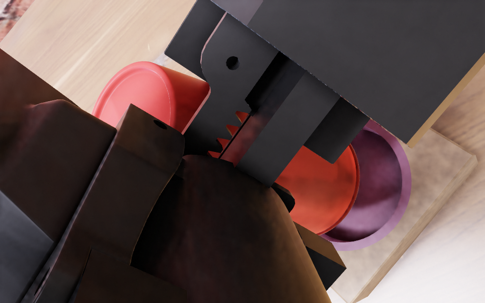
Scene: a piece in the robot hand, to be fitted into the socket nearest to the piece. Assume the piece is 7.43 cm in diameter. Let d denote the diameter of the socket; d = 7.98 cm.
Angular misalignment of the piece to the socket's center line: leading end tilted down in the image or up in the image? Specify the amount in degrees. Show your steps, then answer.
Leading end at (303, 178)
50 mm back along its center line: (259, 165)
If it were straight, that would be at (264, 168)
The difference has a component of 1.6 px up in the image
At about 1.87 px/mm, that's 1.6 / 1.87 = 0.9 mm
Its rear end leans asin(0.9 / 50) = 1° that way, so its leading end points down in the image
Answer: down, 1°

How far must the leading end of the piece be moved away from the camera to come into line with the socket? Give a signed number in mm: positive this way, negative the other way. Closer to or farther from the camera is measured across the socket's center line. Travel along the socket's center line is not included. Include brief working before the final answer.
Leading end at (303, 178), socket at (338, 180)
Gap along the axis ≈ 24.0 mm
Pushed straight in, it lands at (317, 181)
Its miss has a component of 20.2 px away from the camera
Scale that way ≈ 1.42 px/mm
Offset = 20.2 / 1.42 = 14.2 mm
Answer: -14.2

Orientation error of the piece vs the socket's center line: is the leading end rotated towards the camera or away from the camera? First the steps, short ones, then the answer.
If it were straight, the piece would be seen about 25° from end-on
It's seen about 29° from end-on
Its rear end leans 29 - 25 = 4° away from the camera, so its leading end points towards the camera
Answer: towards
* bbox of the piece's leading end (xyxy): [255, 121, 360, 237]
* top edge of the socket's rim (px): (353, 123)
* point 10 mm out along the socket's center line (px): (333, 179)
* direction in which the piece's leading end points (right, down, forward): [0.59, 0.19, 0.78]
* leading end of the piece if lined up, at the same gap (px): (325, 177)
